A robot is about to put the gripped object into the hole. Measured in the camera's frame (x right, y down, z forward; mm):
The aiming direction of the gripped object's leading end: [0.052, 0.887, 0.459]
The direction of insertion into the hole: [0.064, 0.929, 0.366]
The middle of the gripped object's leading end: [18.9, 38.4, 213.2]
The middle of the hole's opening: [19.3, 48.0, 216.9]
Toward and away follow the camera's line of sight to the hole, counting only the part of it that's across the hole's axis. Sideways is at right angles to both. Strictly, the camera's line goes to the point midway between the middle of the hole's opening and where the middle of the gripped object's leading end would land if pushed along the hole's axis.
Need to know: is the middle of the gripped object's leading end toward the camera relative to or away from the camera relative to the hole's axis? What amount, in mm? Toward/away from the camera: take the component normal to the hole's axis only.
away, 0.1 mm
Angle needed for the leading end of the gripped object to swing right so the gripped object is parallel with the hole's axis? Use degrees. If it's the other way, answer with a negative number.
+1
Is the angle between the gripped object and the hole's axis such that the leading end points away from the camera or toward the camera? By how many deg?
away, 6°
